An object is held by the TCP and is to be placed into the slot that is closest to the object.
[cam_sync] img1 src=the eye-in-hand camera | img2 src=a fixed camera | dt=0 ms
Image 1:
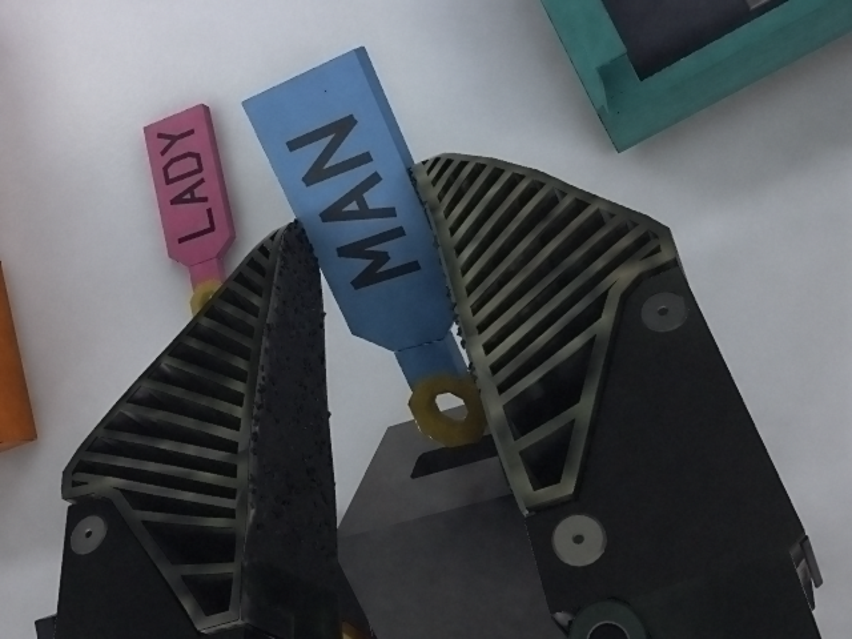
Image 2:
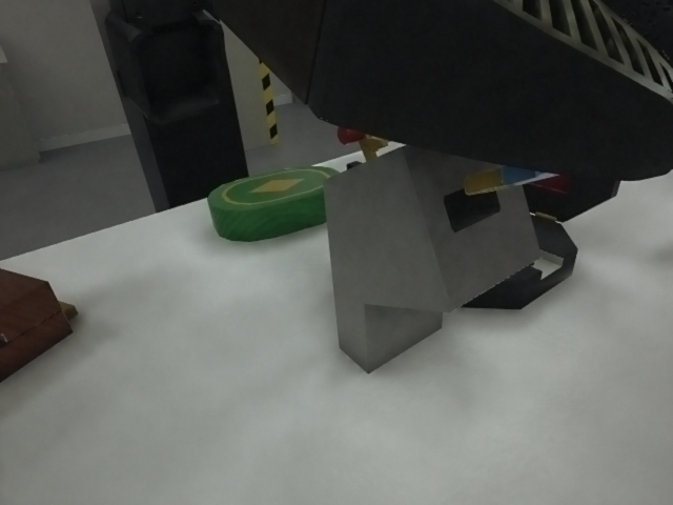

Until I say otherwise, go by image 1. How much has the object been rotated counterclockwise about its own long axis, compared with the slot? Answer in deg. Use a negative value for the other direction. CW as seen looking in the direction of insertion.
-10
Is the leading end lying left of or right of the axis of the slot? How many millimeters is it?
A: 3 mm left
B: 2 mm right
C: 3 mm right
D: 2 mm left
B
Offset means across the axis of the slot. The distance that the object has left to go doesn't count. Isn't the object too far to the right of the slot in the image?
Yes
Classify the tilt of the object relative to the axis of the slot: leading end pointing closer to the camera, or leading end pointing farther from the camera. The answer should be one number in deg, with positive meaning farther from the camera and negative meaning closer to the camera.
1
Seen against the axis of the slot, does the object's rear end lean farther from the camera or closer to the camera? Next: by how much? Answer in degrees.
1° closer
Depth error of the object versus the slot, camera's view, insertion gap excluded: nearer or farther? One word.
nearer
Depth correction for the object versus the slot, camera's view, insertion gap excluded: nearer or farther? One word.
farther
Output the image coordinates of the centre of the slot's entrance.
(462, 453)
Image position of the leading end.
(467, 440)
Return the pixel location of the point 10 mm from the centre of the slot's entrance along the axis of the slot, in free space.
(441, 406)
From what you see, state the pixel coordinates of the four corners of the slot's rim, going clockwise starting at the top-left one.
(419, 454), (514, 426), (509, 452), (408, 480)
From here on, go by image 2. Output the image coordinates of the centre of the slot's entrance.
(473, 204)
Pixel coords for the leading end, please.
(472, 186)
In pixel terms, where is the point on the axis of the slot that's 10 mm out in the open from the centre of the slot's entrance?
(505, 197)
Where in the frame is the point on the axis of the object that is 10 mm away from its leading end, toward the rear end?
(507, 177)
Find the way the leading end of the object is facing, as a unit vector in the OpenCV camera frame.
[-0.49, 0.07, 0.87]
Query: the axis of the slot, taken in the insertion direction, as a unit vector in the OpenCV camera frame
[-0.49, 0.05, 0.87]
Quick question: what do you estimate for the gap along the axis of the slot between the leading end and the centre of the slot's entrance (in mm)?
5
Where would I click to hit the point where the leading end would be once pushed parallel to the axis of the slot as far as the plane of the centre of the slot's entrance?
(458, 189)
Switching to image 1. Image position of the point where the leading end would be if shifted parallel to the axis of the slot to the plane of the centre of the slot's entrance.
(476, 462)
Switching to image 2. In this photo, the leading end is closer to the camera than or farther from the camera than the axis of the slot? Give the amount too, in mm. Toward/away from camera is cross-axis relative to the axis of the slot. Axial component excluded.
4 mm closer
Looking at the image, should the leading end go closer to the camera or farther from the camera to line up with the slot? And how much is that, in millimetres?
4 mm farther
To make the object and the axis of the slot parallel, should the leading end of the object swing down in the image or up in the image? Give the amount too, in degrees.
1° up
